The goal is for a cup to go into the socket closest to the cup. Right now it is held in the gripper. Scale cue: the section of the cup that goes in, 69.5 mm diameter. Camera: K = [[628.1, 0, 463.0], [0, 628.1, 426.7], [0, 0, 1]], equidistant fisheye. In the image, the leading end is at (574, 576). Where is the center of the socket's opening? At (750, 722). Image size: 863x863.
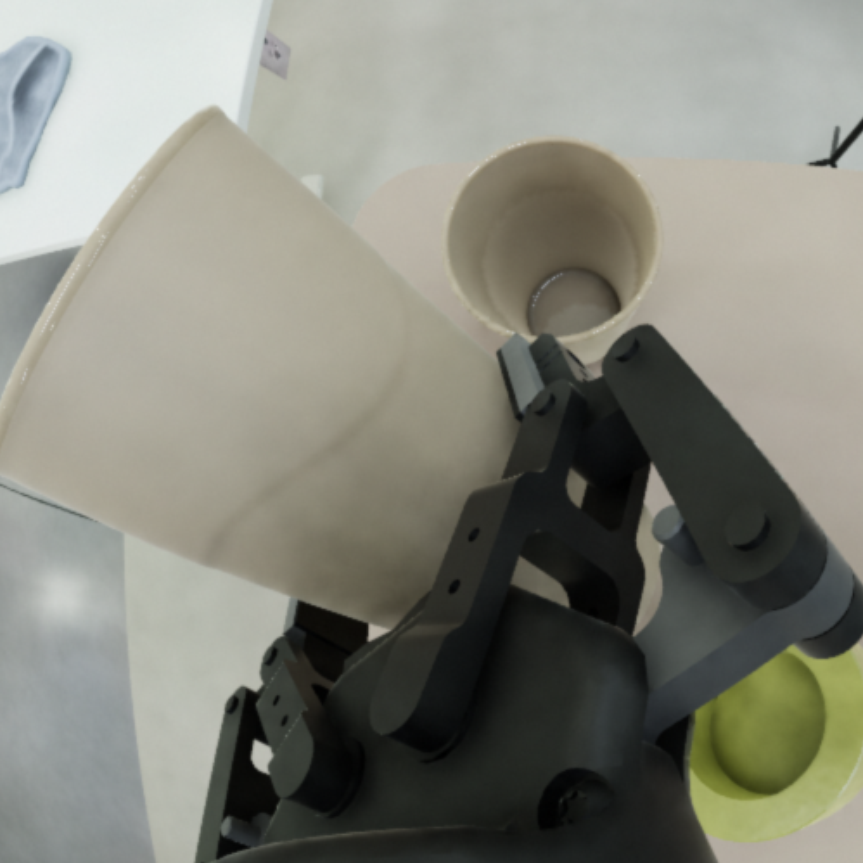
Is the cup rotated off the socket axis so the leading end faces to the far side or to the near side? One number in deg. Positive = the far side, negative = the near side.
-1
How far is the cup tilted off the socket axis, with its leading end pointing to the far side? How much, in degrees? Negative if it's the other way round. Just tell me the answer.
-1
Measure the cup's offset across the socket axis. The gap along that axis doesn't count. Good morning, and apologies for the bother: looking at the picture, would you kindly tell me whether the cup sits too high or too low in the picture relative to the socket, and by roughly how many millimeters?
Too high, by 38.2 mm
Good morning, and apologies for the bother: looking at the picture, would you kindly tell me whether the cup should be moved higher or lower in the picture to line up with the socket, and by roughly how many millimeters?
Lower, by 38.2 mm
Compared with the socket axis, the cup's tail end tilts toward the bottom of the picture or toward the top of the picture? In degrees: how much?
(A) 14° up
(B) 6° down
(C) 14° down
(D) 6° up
D
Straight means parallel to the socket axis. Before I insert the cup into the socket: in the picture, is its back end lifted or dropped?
Lifted
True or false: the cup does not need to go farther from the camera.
True
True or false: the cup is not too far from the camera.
False
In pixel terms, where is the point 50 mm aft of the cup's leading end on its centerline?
(463, 513)
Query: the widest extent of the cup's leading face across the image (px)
202 px
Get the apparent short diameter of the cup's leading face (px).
147 px
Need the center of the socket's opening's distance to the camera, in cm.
31.4 cm
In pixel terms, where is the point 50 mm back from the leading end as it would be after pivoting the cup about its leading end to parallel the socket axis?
(459, 530)
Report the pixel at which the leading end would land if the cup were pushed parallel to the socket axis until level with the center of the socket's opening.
(742, 639)
